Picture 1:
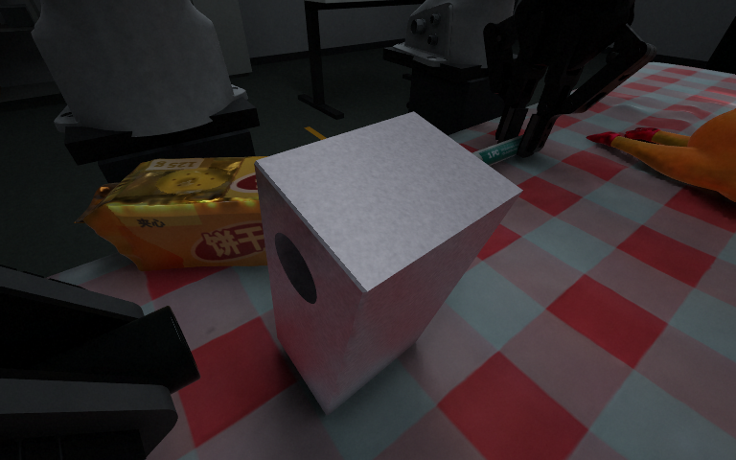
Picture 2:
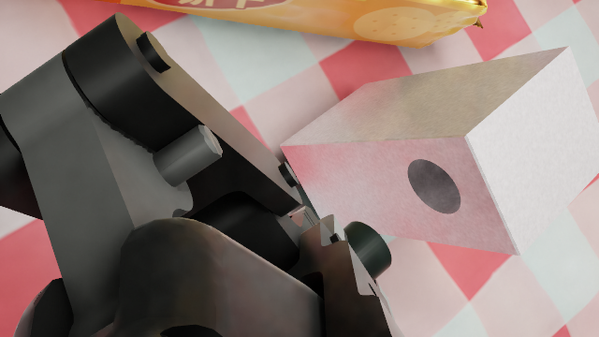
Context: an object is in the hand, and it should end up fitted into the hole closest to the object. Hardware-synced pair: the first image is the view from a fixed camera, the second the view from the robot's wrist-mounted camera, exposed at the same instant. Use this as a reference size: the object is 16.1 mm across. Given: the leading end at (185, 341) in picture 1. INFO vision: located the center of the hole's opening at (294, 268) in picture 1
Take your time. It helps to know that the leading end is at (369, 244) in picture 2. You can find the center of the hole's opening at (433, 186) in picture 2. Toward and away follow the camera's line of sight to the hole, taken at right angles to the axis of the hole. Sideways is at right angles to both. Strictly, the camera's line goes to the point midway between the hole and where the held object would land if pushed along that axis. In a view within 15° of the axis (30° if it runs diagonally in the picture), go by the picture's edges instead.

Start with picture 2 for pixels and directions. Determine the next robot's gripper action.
Tilt the object's tail end 4 deg further from the camera, pivoting on its leading end. Shift the object 3 mm nearer to the camera. Then slide it straight in.
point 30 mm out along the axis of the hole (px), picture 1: (158, 340)
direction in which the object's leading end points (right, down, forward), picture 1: [0.77, -0.35, 0.53]
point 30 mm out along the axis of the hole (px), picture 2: (363, 249)
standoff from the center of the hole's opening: 26 mm
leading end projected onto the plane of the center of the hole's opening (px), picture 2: (429, 191)
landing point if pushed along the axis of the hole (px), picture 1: (298, 279)
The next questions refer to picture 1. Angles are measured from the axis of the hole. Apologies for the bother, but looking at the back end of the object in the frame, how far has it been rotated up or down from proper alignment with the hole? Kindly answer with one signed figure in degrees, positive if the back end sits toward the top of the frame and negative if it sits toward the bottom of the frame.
+3°
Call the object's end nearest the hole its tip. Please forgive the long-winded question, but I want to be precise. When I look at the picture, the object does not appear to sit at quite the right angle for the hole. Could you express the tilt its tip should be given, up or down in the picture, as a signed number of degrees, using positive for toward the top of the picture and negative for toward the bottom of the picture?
+3°
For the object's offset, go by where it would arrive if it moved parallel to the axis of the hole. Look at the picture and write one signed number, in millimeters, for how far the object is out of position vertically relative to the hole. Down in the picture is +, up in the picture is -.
+3 mm
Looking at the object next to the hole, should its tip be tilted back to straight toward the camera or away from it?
Its tip should be tilted back toward the camera.
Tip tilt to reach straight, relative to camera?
2° toward the camera.
